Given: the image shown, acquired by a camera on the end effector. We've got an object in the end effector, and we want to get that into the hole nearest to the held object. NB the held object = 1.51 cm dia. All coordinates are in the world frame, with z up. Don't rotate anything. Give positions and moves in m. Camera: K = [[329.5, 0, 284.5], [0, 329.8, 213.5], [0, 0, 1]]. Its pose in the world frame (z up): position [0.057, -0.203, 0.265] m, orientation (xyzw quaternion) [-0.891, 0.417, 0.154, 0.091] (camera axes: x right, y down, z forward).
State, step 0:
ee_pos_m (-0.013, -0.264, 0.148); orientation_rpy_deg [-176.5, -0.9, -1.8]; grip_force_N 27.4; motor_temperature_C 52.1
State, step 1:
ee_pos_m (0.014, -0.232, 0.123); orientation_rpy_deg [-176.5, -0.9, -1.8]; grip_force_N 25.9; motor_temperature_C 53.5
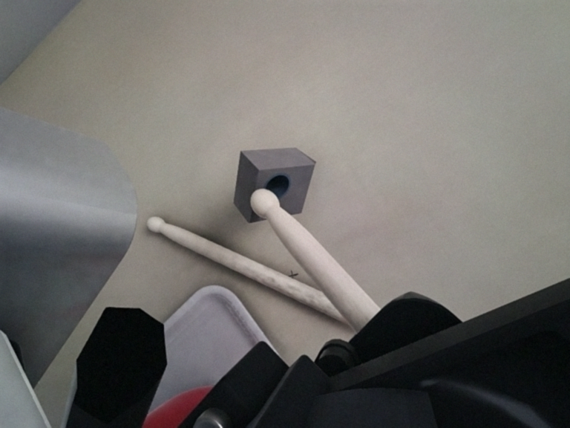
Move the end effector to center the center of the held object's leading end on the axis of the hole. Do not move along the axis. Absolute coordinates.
(0.023, -0.238, 0.110)
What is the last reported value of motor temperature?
53.5 C
